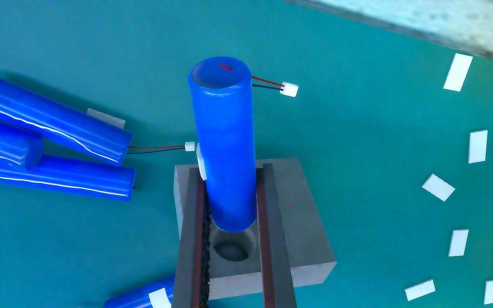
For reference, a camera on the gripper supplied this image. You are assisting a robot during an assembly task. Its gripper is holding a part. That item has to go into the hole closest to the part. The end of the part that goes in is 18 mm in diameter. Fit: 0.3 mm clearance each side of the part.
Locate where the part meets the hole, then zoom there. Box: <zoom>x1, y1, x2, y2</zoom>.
<zoom>110, 40, 350, 280</zoom>
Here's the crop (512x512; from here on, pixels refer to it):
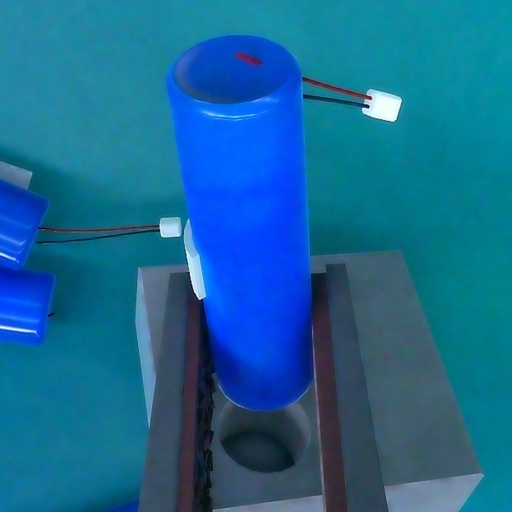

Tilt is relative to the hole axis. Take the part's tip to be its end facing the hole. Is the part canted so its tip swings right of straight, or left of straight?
Right

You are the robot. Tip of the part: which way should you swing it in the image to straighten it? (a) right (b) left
b

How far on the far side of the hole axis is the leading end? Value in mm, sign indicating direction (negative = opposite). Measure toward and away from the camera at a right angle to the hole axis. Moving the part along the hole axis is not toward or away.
1.0

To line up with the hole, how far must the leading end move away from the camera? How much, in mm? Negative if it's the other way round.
-1.0

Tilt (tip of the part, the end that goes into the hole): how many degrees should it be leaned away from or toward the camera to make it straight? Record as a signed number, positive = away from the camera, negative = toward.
1.7°

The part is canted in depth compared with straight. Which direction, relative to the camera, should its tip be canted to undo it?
Away from the camera
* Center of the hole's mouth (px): [264, 428]
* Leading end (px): [265, 373]
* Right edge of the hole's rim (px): [310, 441]
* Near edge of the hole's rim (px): [253, 471]
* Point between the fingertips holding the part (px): [261, 309]
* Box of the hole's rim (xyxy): [217, 387, 310, 472]
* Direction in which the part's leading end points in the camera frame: [0.04, 0.70, 0.71]
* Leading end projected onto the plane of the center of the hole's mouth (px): [253, 421]
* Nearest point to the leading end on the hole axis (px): [278, 381]
